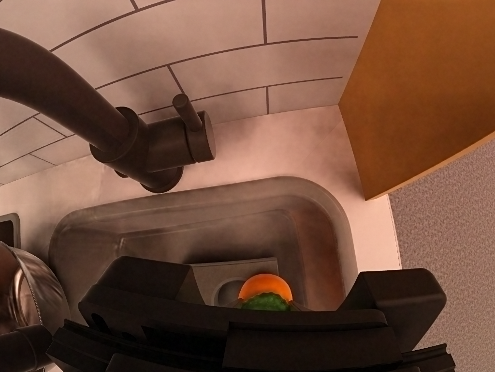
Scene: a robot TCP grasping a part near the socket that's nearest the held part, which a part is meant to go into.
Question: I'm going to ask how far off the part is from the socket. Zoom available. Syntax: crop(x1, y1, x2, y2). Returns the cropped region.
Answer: crop(160, 192, 340, 372)
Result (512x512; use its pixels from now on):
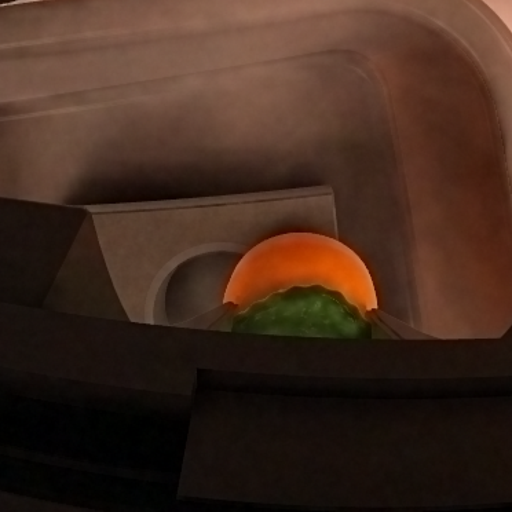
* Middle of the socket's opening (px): (222, 319)
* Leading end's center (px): (300, 299)
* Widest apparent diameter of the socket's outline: 142 px
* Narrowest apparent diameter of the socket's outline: 132 px
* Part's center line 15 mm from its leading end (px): (299, 318)
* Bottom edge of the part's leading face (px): (300, 364)
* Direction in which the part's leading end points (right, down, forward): [0.09, 0.12, 0.99]
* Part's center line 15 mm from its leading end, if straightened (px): (299, 312)
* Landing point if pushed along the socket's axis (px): (301, 293)
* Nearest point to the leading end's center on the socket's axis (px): (219, 325)

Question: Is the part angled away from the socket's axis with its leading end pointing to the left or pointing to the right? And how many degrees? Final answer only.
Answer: Right, 0.5°

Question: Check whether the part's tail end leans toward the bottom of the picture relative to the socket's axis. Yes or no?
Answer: Yes

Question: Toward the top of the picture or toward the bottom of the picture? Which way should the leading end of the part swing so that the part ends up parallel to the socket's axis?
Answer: Down

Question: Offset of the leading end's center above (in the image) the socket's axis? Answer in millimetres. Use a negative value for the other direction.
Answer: +7.4

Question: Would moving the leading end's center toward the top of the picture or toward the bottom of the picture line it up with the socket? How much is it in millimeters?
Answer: Down, 7.4 mm
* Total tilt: 6.0°
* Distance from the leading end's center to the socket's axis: 22.0 mm
